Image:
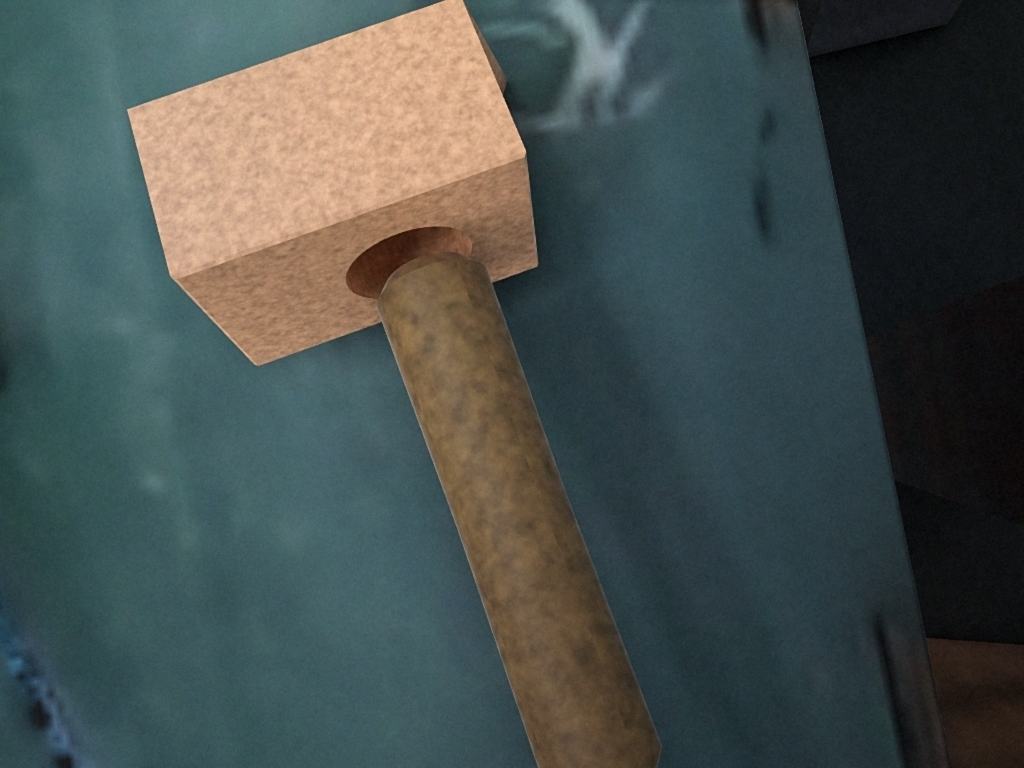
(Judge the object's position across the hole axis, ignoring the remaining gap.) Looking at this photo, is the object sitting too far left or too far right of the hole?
It's sitting too far right.
